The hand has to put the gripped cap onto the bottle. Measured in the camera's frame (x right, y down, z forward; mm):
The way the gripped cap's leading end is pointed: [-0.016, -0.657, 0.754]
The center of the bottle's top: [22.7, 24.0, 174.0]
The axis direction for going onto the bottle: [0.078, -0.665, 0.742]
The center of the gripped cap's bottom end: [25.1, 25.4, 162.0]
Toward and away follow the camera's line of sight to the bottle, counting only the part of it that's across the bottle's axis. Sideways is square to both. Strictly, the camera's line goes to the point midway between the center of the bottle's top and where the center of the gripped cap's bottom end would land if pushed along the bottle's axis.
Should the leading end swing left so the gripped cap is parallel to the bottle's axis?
no
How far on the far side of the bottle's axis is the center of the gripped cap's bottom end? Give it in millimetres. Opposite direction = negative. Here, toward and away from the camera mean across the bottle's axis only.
-6.6
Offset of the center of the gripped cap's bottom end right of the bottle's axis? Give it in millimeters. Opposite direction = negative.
+4.0
